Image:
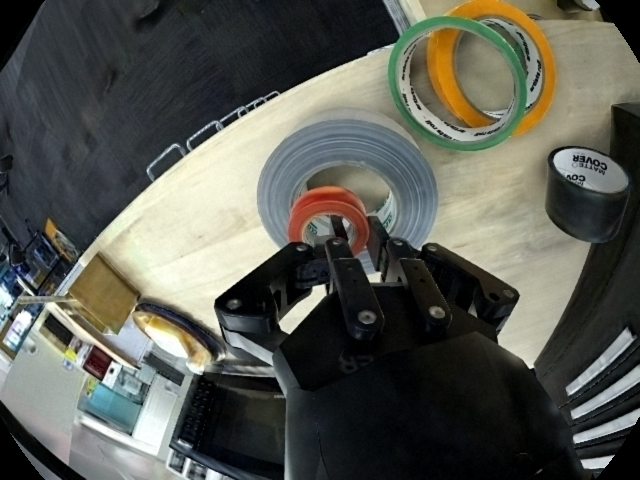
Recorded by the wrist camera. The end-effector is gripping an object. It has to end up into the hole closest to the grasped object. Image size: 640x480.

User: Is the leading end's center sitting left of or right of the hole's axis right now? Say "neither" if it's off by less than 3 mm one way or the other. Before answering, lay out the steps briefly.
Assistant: Leading end at (328, 219), hole at (345, 212)
Gap along the axis ≈ 10.6 mm
Pushed straight in, it lands at (329, 211)
Its miss has a component of 15.9 px left
Scale that way ≈ 1.35 px/mm
Offset = 15.9 / 1.35 = 11.8 mm
Answer: Left

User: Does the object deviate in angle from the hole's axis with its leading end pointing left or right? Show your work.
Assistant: Leading end at (328, 219)
10 mm back along its center line: (328, 227)
If it were straight, that would be at (326, 228)
The difference has a component of 2.3 px right
At about 1.47 px/mm, that's 2.3 / 1.47 = 1.6 mm
Its tail end leans asin(1.6 / 10) = 9° that way, so its leading end points left
Answer: Left

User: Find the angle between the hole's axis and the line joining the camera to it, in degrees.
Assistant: 34°

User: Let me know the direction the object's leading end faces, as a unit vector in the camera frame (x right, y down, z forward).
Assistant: [-0.02, -0.63, 0.78]

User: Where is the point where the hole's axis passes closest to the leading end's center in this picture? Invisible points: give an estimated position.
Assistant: (344, 220)
